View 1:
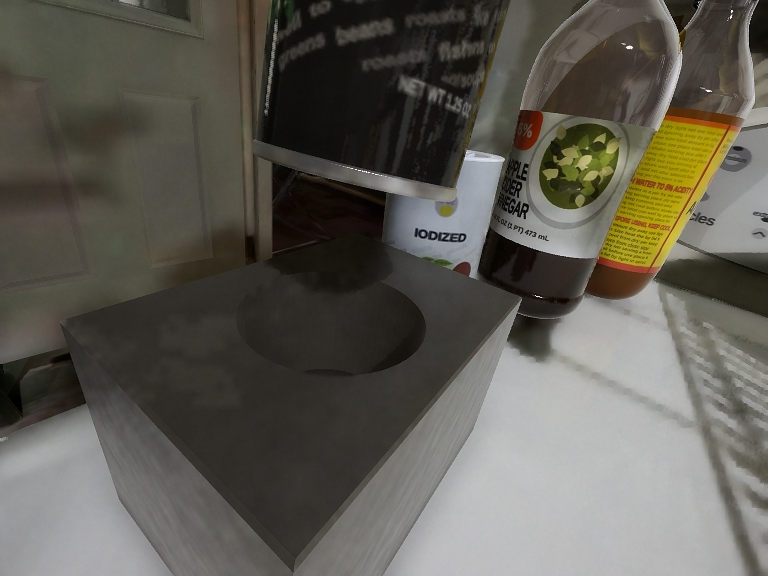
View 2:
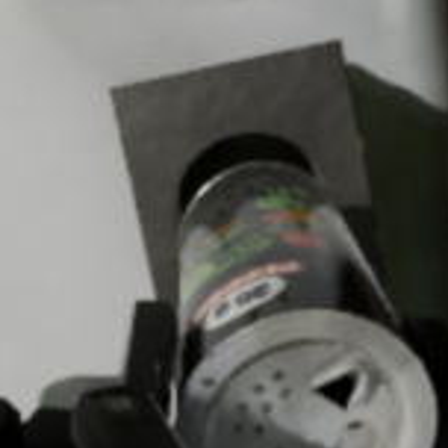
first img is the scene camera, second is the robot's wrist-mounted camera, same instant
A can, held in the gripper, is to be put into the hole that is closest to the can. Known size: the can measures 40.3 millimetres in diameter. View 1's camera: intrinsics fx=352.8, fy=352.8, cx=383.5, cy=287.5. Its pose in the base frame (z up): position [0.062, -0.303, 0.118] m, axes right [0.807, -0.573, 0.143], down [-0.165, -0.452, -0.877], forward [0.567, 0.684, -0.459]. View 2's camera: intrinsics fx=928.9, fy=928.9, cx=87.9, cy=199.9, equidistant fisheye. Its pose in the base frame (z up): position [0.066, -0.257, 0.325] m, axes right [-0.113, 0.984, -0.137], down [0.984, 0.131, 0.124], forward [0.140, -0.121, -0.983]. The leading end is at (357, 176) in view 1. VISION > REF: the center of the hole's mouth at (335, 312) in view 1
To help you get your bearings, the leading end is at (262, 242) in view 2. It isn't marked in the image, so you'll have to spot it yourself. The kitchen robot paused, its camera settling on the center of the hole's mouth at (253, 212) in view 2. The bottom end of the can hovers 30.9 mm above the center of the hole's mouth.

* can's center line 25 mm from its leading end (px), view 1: (385, 34)
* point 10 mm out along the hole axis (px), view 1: (338, 274)
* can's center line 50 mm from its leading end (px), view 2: (282, 325)
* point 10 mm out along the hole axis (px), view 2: (254, 217)
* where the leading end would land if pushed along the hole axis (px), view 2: (257, 223)
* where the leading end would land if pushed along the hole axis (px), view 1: (343, 306)

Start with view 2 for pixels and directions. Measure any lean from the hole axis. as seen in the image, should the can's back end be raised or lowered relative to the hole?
it should be raised.

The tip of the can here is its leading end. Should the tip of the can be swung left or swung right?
It should be swung right.

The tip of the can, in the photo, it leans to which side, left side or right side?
left

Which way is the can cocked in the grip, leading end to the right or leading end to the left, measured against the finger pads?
right

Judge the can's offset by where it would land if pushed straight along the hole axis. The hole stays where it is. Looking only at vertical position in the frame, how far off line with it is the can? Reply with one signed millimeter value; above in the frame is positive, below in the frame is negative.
-3 mm

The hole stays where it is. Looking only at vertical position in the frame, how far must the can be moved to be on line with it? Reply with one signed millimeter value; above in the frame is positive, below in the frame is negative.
+3 mm

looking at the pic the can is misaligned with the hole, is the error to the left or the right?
to the right

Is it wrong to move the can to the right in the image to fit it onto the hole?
Yes

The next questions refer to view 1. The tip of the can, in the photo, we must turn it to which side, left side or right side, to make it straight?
right

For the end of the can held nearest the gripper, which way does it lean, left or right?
right

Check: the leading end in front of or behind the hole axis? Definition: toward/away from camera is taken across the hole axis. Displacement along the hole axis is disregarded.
behind

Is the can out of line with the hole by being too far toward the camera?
No
